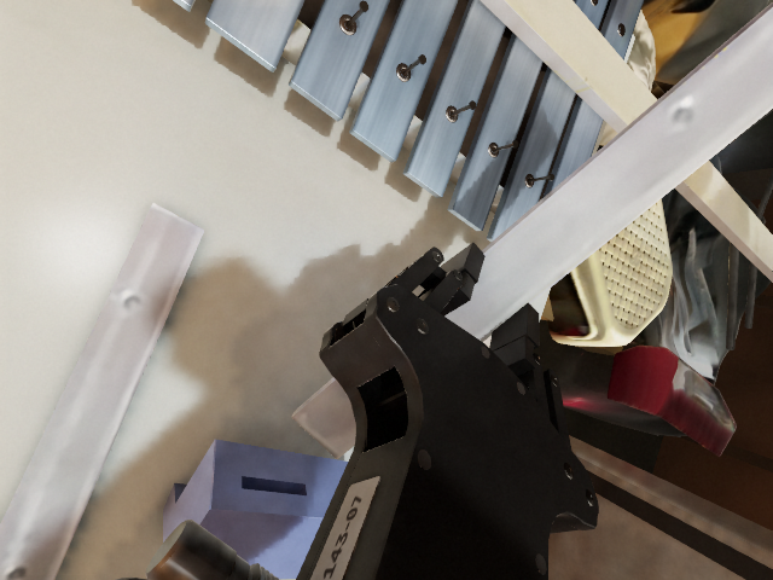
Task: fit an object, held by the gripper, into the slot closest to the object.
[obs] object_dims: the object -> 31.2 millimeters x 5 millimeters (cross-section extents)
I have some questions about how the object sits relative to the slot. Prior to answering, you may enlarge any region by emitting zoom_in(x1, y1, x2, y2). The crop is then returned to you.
zoom_in(130, 190, 520, 580)
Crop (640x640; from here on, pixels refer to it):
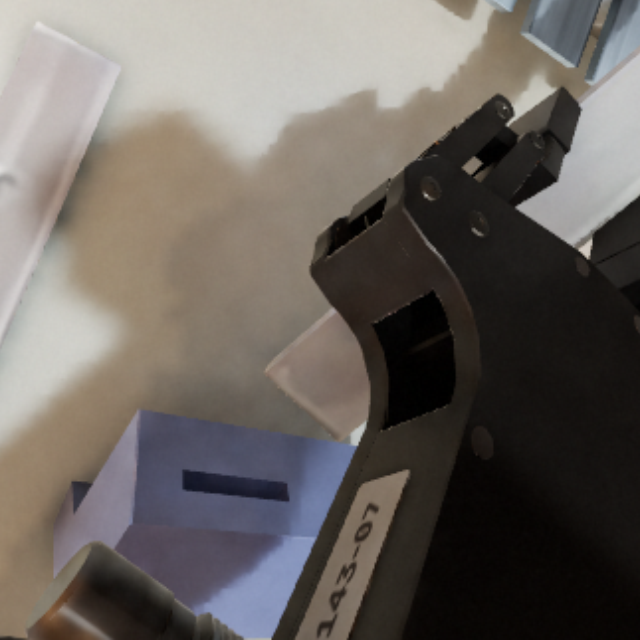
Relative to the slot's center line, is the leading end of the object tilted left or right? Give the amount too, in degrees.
13 degrees left
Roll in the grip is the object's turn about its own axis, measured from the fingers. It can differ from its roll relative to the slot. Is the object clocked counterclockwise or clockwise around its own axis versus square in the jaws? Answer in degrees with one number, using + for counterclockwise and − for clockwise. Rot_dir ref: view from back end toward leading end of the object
0
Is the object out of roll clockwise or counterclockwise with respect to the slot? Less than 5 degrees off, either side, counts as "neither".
clockwise
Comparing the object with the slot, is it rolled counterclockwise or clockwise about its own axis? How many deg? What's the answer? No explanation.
23 degrees clockwise
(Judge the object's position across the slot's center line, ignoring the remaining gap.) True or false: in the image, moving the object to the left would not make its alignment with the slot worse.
True
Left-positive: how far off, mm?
-2 mm
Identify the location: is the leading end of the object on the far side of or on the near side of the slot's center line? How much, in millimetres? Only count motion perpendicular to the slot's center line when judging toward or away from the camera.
12 mm to the far side
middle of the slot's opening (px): (237, 486)
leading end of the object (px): (302, 405)
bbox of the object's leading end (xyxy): [261, 366, 341, 443]
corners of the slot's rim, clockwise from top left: (182, 469), (286, 482), (289, 501), (182, 490)
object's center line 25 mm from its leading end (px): (362, 356)
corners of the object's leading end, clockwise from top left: (266, 366), (341, 431), (338, 443), (261, 377)
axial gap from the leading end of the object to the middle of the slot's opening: 26 mm
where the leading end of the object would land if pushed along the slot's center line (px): (261, 462)
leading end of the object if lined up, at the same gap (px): (280, 425)
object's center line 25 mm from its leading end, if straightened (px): (346, 344)
